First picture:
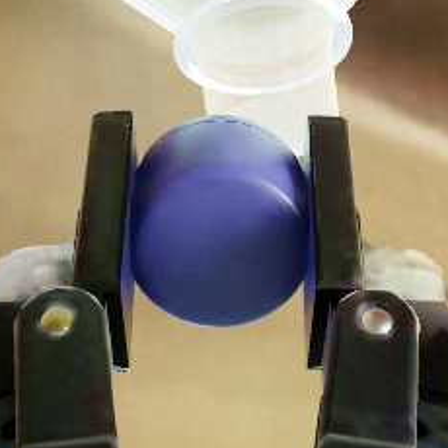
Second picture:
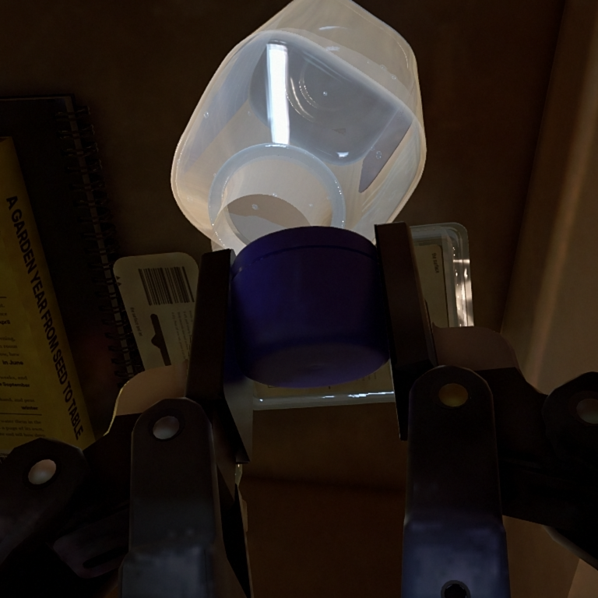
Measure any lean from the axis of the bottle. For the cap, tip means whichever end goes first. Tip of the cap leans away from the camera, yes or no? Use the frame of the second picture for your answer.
No

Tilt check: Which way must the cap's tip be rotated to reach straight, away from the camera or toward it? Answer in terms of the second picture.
The tip must be rotated 32° away from the camera.

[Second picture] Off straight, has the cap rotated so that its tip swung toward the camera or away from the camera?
Toward the camera

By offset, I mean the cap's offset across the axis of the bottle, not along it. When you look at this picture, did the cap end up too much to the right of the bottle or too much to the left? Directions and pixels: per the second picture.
right

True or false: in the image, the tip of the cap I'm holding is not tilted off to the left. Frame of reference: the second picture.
False

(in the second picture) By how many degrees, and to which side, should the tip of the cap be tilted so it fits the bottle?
21° to the right

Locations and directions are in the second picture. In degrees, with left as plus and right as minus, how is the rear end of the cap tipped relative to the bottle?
-21°

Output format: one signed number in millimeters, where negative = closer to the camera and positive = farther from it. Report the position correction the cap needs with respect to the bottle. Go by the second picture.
5.2

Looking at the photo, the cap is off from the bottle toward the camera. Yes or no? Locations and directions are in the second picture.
Yes

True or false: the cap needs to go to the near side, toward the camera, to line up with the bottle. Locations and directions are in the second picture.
False
